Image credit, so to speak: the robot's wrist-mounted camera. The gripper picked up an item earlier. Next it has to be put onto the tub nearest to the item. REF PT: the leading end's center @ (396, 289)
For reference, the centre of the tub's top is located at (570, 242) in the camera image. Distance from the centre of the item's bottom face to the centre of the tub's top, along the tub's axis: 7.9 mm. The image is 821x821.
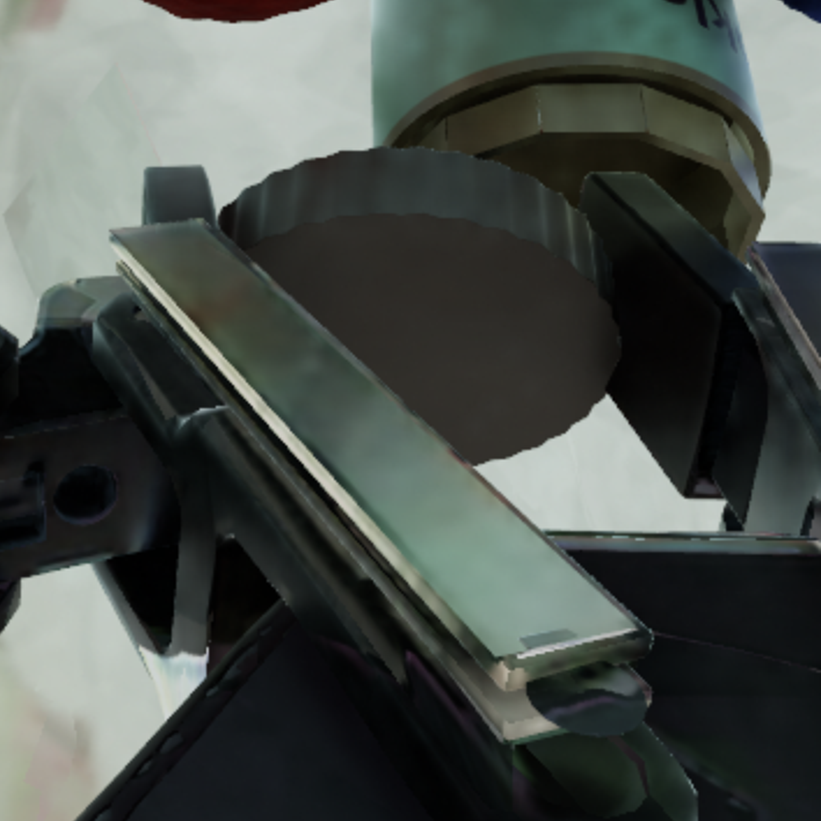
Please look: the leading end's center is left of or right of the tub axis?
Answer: left
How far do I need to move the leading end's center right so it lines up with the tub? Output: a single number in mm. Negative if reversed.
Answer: 21
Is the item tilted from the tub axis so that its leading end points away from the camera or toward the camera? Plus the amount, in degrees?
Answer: 6.5 deg away
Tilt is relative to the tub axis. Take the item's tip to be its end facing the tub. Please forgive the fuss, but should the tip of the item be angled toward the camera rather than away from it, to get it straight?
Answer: Yes
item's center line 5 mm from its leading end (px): (396, 322)
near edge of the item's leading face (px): (376, 145)
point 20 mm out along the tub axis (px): (588, 389)
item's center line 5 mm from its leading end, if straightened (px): (396, 325)
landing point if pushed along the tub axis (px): (394, 235)
